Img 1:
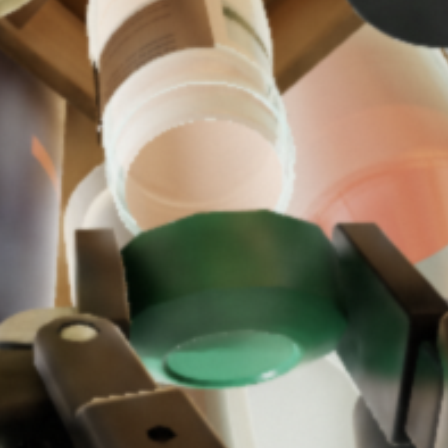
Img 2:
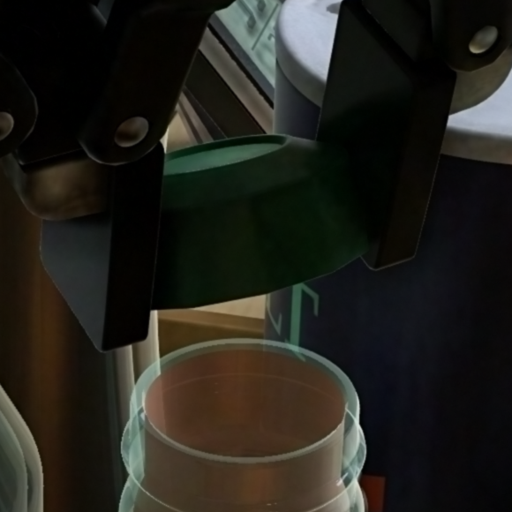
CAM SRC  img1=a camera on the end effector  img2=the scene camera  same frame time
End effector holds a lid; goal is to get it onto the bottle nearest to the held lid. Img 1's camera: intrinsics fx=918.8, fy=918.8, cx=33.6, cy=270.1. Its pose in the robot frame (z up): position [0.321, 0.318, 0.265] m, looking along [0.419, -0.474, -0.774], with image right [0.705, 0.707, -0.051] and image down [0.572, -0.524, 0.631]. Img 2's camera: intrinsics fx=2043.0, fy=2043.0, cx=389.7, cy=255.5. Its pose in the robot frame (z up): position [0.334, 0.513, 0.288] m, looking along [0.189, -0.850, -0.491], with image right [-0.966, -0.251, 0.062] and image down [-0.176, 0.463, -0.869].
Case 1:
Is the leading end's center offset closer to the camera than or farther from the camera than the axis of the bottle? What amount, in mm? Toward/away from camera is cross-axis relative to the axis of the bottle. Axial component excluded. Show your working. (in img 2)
Img 2: leading end at (234, 269), bottle at (245, 397)
Img 1: leading end at (218, 271), bottle at (203, 190)
Let g be the gap along the axis, d the offset away from img 2's camera, and s the offset to the right in img 2
s ≈ -2.2 mm
In img 2 it looks 18.8 mm out along the axis: 0.83 g + 0.55 d = 18.8
In img 1 it looks 0.3 mm across the axis (right is positive): -0.67 d - 0.74 s = 0.3
Solving: g = 21.3 mm, d = 2.0 mm
=> 2.0 mm farther
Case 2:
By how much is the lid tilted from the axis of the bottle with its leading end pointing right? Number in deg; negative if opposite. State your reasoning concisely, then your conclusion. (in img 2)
Leading end at (234, 269)
10 mm back along its center line: (221, 204)
If it were straight, that would be at (236, 209)
The difference has a component of 15.7 px left
At about 6.87 px/mm, that's 15.7 / 6.87 = 2.3 mm
Its rear end leans asin(2.3 / 10) = 13° that way, so its leading end points right
=> +13
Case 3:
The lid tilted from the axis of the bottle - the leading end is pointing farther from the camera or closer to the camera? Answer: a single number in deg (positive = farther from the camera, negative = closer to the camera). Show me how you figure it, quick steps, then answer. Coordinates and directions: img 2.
If it were straight, the lid would be seen about 60° from end-on
It's seen about 78° from end-on
Its rear end leans 78 - 60 = 18° farther from the camera, so its leading end points closer to the camera
=> -18
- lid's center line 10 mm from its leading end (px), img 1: (224, 321)
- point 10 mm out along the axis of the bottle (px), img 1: (208, 221)
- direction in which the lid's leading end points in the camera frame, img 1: [-0.02, -0.87, 0.49]
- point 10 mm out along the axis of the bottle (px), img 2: (247, 341)
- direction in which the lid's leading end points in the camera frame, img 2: [0.18, 0.96, 0.22]
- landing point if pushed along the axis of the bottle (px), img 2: (231, 389)
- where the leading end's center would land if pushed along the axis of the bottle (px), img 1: (206, 203)
